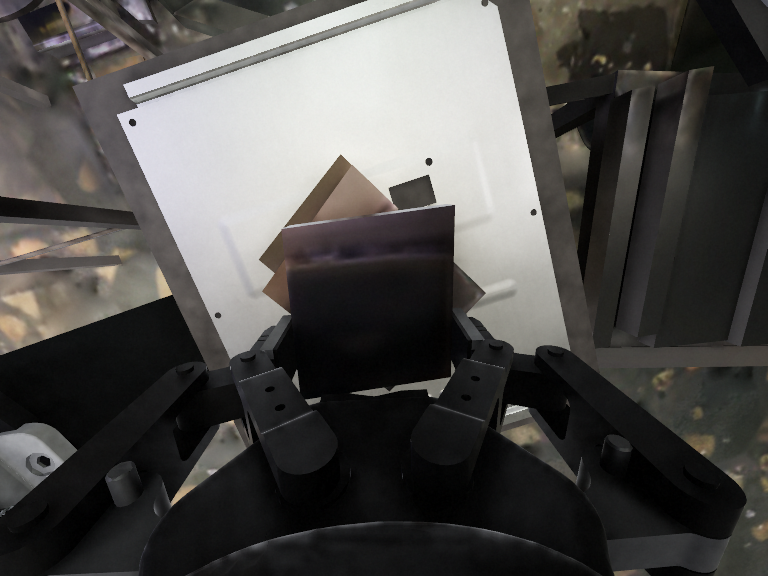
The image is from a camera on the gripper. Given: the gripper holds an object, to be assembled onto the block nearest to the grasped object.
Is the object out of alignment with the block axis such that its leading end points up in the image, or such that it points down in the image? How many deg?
Up, 5 deg
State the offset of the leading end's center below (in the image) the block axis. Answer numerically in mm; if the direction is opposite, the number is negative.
+4.8
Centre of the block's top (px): (371, 288)
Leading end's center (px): (371, 299)
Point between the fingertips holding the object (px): (373, 328)
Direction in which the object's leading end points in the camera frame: [-0.04, -0.29, 0.96]
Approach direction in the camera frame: [-0.04, -0.20, 0.98]
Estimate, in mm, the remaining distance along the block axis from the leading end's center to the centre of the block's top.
Can't tell exactly from nearly end-on: roughly 0 to 15 mm. A side view would help.
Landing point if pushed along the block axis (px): (371, 297)
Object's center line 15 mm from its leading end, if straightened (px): (371, 307)
